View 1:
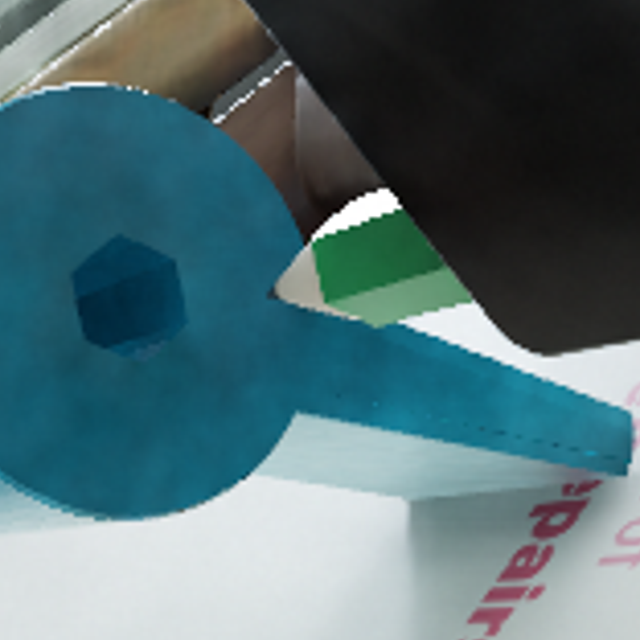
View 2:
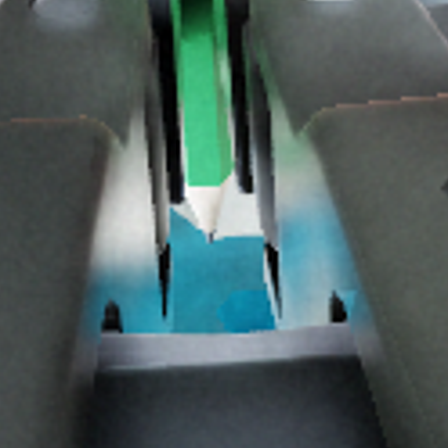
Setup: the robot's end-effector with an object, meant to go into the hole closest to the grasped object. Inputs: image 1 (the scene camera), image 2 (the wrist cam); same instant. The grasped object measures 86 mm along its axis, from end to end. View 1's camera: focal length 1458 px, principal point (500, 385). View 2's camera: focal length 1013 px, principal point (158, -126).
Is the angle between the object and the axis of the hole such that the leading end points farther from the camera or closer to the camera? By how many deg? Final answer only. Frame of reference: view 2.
0.1° closer

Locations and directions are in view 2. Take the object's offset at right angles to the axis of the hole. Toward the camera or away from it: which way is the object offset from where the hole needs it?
Away

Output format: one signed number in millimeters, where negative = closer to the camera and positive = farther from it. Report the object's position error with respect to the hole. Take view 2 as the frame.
4.9

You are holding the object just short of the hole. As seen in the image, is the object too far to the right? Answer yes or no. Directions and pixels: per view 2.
No
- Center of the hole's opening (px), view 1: (131, 298)
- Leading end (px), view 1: (268, 295)
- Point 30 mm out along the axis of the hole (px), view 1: (379, 204)
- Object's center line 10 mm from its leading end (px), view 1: (350, 268)
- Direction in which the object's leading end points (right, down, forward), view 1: [-0.63, 0.12, 0.77]
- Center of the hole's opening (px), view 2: (250, 312)
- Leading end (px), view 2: (210, 243)
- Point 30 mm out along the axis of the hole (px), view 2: (238, 109)
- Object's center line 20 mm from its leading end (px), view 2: (200, 110)
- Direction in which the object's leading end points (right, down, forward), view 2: [0.08, 0.94, 0.33]
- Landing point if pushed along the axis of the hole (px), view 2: (213, 286)
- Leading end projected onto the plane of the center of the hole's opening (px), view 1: (218, 311)
